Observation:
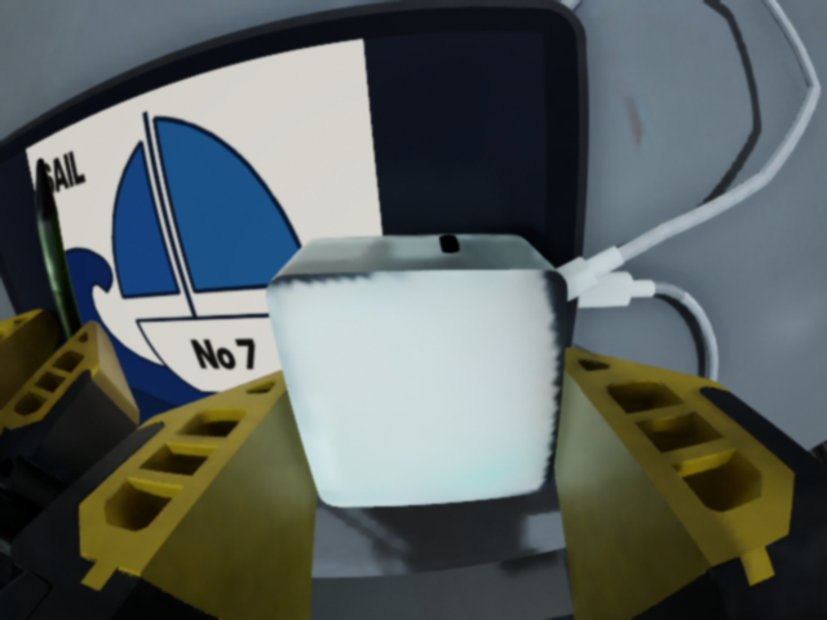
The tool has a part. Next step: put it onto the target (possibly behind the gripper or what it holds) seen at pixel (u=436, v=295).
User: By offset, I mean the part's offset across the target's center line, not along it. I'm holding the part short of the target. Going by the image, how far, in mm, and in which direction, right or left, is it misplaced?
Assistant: 3 mm, left
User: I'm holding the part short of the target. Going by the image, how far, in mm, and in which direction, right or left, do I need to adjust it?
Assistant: 3 mm, right
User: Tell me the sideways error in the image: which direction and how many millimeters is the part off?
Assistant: Left, 3 mm
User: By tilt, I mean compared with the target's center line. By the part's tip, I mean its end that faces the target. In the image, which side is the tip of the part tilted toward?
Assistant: Left
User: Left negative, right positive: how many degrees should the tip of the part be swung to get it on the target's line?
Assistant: 3°
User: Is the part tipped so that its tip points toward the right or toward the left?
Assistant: Its tip points toward the left.
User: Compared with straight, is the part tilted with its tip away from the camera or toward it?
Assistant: It's tilted with its tip away from the camera.
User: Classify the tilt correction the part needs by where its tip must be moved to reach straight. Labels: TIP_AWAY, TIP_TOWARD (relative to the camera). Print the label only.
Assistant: TIP_TOWARD
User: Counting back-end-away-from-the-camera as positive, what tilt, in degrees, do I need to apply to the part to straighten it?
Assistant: 4 degrees
